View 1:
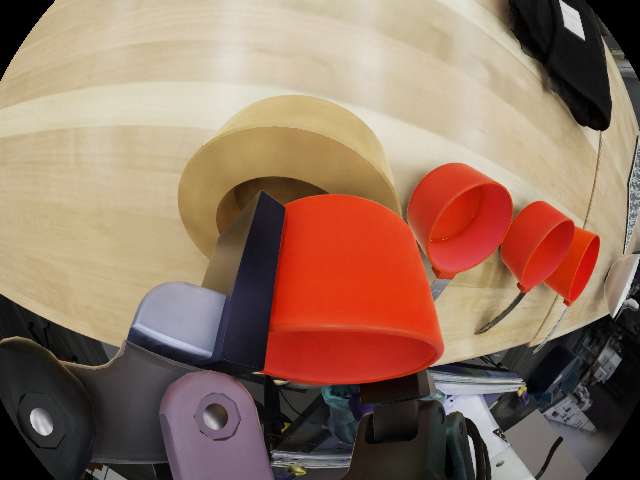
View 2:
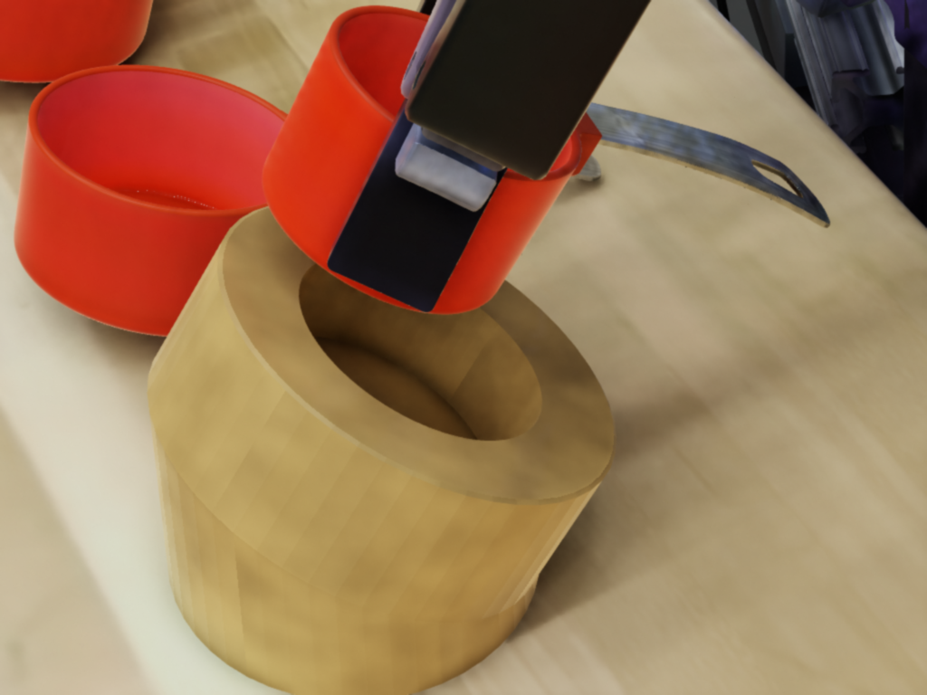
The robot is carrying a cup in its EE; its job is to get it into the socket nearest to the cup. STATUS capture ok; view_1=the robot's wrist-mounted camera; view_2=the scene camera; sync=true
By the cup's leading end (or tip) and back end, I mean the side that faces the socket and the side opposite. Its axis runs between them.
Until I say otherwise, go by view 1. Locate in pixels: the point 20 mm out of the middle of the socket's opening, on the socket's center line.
(272, 282)
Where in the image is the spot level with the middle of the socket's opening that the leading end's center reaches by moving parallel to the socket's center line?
(335, 228)
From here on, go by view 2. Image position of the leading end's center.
(375, 236)
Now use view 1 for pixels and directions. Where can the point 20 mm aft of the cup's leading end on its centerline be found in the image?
(332, 312)
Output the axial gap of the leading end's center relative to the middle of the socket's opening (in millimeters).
11.6
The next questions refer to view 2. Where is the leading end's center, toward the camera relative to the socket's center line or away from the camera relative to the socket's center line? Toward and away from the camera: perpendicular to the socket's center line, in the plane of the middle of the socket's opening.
away
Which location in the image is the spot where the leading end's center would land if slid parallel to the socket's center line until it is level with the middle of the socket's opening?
(348, 281)
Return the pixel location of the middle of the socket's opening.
(421, 346)
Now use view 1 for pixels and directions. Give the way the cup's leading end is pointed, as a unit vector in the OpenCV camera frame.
[0.05, -0.74, 0.67]
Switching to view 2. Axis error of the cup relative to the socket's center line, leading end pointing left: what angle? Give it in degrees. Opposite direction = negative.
-1.3
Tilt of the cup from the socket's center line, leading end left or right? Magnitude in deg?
1.3° right
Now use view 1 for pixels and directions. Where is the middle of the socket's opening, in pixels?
(283, 236)
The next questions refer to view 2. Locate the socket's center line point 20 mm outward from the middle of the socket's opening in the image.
(470, 267)
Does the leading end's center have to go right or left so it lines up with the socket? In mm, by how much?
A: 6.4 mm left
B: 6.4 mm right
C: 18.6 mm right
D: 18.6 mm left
C
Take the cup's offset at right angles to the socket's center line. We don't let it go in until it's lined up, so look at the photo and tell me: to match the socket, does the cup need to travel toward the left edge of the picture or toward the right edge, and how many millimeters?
Toward the right edge, 18.6 mm
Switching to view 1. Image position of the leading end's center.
(334, 254)
